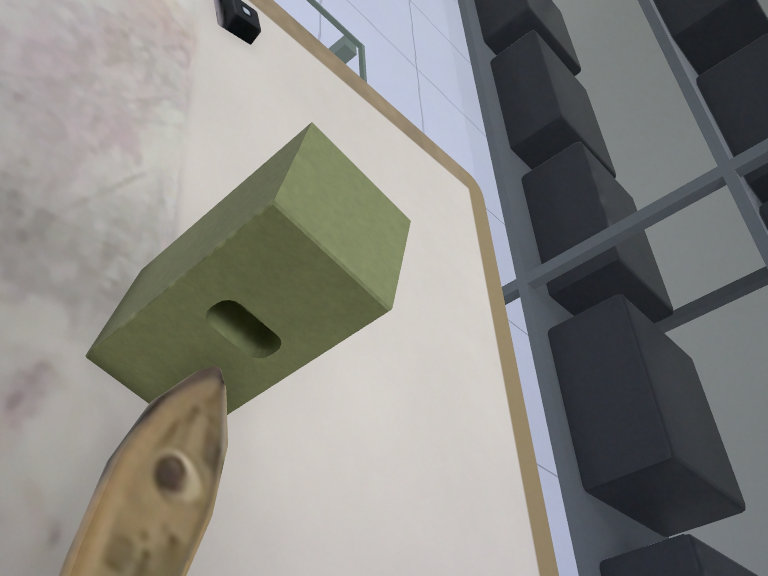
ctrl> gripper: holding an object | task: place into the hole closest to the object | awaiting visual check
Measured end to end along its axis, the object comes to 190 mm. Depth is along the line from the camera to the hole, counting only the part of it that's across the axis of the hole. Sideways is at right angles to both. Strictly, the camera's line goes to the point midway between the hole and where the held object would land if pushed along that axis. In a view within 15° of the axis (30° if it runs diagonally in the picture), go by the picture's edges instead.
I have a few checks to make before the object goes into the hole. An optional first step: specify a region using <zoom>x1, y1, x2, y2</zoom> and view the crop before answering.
<zoom>70, 130, 460, 520</zoom>
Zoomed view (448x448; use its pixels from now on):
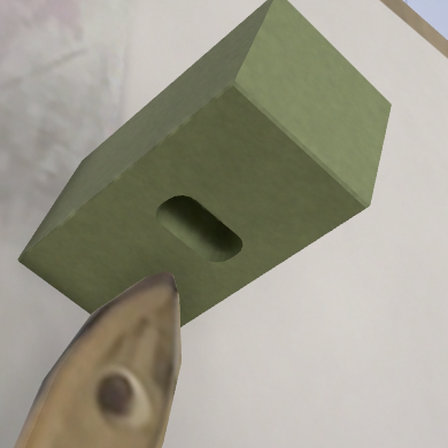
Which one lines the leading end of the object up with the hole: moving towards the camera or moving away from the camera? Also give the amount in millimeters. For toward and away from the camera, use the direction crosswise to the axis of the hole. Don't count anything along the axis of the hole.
5.0 mm towards
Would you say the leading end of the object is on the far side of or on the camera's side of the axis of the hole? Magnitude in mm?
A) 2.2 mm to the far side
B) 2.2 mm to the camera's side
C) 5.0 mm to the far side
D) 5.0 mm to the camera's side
C
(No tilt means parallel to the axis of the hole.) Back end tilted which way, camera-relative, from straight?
Toward the camera.
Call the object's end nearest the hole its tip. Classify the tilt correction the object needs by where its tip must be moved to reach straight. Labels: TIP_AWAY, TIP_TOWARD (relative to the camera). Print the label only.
TIP_TOWARD
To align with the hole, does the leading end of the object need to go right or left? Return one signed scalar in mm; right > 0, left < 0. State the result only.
2.6
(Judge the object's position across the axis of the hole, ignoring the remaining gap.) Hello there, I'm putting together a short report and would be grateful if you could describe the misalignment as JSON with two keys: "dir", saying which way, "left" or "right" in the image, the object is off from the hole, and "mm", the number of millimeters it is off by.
{"dir": "left", "mm": 2.6}
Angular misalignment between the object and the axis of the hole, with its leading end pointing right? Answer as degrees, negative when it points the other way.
-1
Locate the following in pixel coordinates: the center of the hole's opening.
[199, 229]
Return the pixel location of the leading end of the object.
[164, 277]
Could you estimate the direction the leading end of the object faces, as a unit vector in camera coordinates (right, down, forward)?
[0.10, -0.58, 0.81]
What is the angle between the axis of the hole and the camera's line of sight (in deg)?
45
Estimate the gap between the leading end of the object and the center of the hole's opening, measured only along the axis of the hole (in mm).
11.0
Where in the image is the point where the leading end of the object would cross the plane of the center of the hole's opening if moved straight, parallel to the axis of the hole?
[180, 240]
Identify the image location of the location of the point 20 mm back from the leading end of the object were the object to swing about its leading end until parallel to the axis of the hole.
[129, 353]
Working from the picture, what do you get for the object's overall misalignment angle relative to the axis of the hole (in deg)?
3
